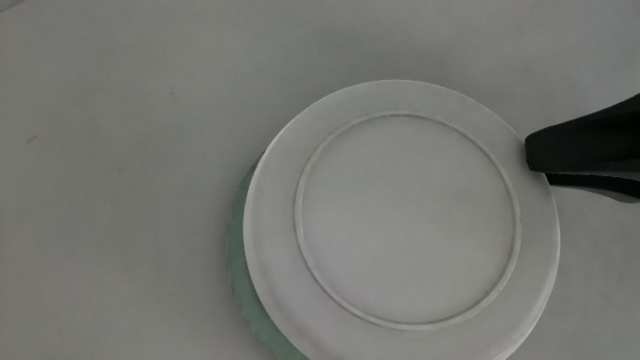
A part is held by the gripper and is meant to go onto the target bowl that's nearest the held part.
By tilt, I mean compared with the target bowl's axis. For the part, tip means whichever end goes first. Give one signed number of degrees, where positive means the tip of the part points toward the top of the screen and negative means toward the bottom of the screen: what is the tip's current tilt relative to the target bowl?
-6

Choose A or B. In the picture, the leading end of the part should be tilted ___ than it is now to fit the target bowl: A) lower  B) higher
B

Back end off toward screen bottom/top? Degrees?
Toward screen top, 6°

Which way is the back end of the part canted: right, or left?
It's canted left.

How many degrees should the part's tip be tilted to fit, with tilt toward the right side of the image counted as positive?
-2°

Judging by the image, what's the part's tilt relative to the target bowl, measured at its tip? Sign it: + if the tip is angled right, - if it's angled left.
2°

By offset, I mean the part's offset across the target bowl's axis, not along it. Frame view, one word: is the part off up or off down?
up

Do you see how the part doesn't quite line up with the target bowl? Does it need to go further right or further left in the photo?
It needs to go further left.

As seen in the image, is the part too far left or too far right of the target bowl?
Too far right
